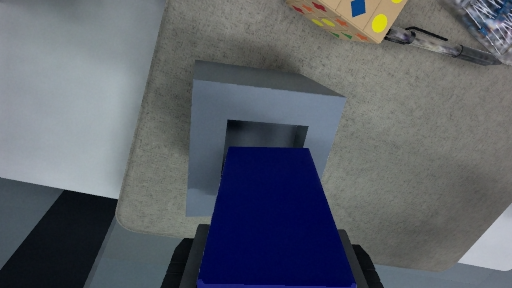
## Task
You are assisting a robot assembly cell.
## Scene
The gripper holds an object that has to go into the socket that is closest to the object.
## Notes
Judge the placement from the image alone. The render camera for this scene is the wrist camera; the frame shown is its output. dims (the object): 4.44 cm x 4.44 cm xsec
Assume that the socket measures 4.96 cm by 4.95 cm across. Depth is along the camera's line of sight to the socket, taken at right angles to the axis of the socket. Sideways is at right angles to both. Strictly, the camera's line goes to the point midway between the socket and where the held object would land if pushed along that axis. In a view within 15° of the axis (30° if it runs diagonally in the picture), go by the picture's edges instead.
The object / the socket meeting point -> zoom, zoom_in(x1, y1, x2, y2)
zoom_in(90, 8, 370, 288)
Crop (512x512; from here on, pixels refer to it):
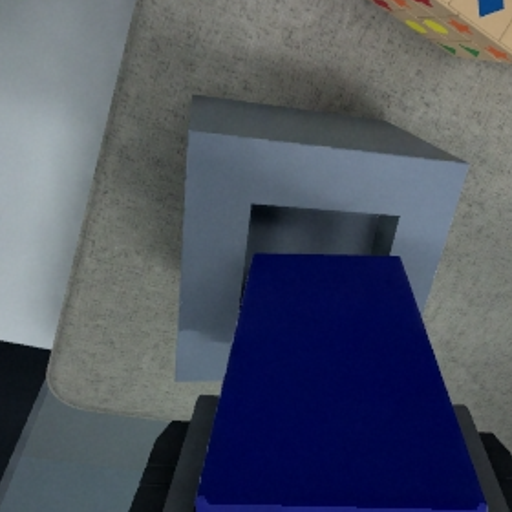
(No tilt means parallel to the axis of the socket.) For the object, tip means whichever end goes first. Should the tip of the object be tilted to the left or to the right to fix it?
The tip should be tilted to the left.
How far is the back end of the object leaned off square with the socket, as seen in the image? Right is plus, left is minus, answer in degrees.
-12°
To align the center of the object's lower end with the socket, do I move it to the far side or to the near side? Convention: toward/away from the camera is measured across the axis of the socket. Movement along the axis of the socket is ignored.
near side
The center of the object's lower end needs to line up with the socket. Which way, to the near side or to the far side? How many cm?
0.59 cm to the near side
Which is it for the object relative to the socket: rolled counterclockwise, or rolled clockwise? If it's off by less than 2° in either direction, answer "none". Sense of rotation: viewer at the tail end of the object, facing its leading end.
counterclockwise
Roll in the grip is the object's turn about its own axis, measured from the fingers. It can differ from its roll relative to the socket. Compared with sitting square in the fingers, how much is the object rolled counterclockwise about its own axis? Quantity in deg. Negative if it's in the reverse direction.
1
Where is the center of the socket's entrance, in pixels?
(315, 278)
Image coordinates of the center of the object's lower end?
(324, 313)
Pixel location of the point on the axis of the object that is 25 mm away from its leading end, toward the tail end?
(326, 368)
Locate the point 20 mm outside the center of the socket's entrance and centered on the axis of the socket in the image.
(330, 310)
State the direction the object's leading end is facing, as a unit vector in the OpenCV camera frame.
[0.02, -0.47, 0.88]
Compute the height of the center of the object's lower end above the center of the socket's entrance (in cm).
1.22
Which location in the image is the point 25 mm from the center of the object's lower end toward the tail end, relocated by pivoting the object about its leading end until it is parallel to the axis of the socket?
(346, 364)
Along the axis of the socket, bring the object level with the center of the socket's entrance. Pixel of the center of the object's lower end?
(315, 293)
